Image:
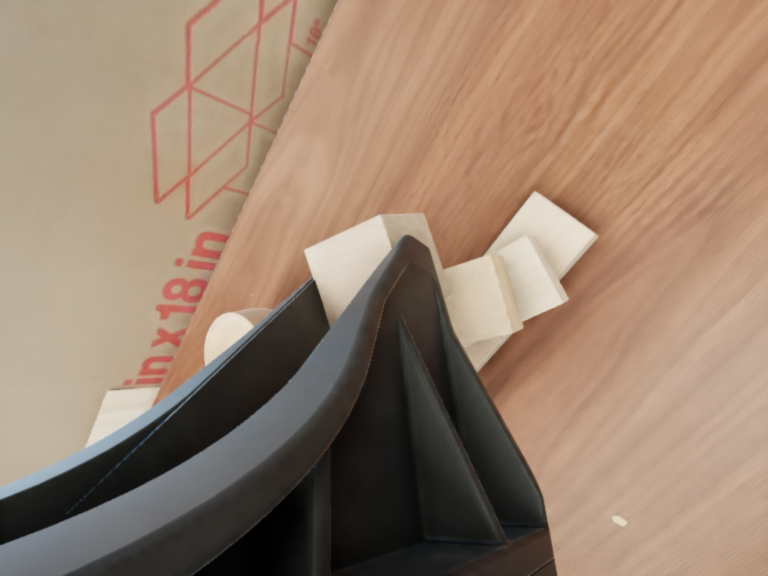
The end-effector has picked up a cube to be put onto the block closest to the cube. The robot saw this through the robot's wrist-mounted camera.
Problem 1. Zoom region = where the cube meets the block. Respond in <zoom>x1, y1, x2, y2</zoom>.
<zoom>310, 120, 610, 420</zoom>
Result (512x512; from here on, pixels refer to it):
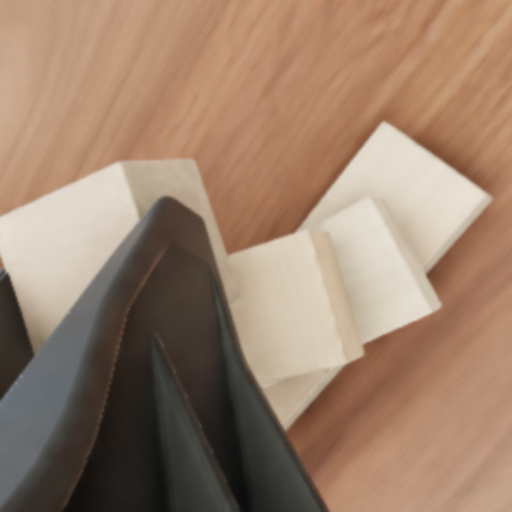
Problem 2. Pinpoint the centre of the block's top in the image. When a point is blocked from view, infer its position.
[264, 313]
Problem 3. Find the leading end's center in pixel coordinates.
[155, 252]
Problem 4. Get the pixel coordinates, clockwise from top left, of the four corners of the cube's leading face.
[75, 210], [195, 158], [243, 299], [119, 336]
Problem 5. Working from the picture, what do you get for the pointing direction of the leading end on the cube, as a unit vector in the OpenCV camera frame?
[0.50, -0.17, 0.85]
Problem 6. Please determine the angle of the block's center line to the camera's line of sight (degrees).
22
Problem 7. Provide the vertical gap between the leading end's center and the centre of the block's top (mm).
19.8
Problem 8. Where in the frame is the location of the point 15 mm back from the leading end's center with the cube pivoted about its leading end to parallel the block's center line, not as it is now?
[114, 252]
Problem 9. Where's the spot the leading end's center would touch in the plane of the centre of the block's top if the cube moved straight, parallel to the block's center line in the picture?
[199, 251]
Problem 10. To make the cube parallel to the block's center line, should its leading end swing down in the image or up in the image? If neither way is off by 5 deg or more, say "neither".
down
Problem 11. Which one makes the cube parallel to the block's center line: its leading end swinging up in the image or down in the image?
down
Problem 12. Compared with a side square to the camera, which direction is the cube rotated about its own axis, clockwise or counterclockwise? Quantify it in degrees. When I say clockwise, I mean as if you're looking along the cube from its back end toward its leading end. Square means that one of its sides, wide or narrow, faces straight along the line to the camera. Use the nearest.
4 deg counterclockwise
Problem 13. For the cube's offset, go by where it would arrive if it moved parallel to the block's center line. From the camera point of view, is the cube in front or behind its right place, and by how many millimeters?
Behind, 14.1 mm
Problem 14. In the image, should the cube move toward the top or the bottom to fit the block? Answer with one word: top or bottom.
bottom
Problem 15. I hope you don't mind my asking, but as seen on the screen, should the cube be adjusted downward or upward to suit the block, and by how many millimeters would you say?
Downward, 14.8 mm
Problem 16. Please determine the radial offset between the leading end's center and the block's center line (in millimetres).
20.4
